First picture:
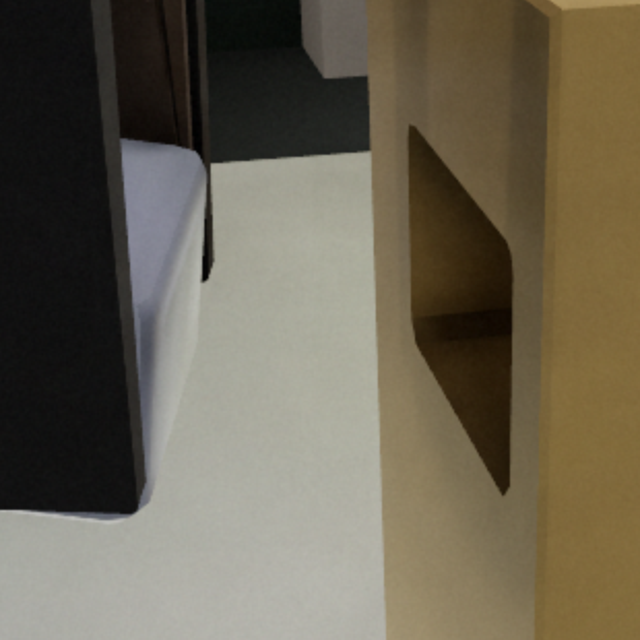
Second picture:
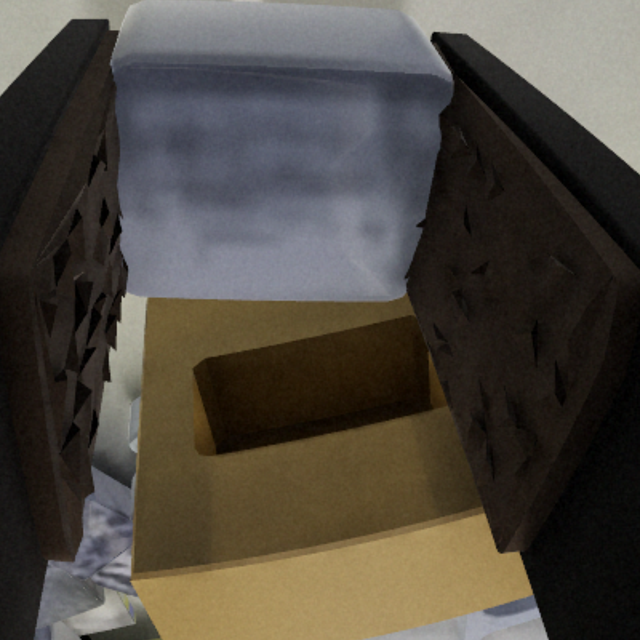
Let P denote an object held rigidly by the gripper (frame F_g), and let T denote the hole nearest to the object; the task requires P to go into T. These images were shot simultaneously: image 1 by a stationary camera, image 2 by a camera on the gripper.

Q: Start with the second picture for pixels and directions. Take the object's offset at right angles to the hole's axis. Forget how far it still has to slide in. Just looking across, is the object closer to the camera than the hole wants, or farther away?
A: closer
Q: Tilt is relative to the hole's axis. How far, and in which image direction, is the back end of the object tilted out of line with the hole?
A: 13° to the right
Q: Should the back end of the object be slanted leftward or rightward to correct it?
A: It should be slanted leftward.
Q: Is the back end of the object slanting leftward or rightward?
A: It slants rightward.
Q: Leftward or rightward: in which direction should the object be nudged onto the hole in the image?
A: Rightward
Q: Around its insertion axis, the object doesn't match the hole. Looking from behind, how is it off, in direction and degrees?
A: Clockwise by 3°
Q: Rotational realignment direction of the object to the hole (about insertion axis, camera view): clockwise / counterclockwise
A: counterclockwise
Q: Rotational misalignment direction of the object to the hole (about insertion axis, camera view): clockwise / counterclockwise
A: clockwise
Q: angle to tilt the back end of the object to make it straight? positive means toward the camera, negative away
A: -8°
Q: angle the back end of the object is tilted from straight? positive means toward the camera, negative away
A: +8°
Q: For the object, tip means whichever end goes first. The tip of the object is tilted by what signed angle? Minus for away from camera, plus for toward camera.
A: -8°
